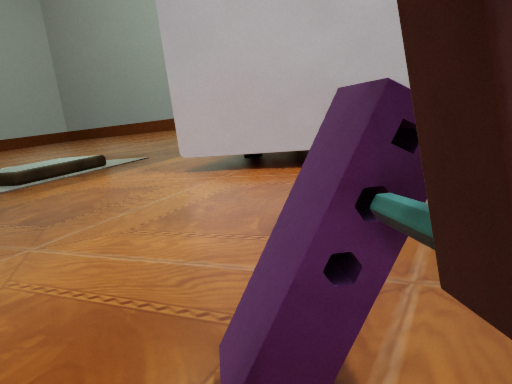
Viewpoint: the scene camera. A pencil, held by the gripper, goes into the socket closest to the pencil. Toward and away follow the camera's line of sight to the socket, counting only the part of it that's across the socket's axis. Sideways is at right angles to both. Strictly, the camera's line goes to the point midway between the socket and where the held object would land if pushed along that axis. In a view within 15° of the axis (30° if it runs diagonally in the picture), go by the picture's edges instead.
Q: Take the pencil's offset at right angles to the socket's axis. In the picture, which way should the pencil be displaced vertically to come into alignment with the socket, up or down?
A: Down

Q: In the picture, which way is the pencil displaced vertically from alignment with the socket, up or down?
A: Up

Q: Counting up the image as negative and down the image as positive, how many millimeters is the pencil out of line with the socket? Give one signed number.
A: -0.8 mm

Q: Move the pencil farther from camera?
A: Yes

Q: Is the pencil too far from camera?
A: No

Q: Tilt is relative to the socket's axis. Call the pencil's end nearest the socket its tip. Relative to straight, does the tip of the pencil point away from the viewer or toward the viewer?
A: away

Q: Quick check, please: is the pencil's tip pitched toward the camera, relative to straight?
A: No

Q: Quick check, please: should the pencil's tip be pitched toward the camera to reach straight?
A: Yes

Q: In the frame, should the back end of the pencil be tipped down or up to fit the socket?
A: down
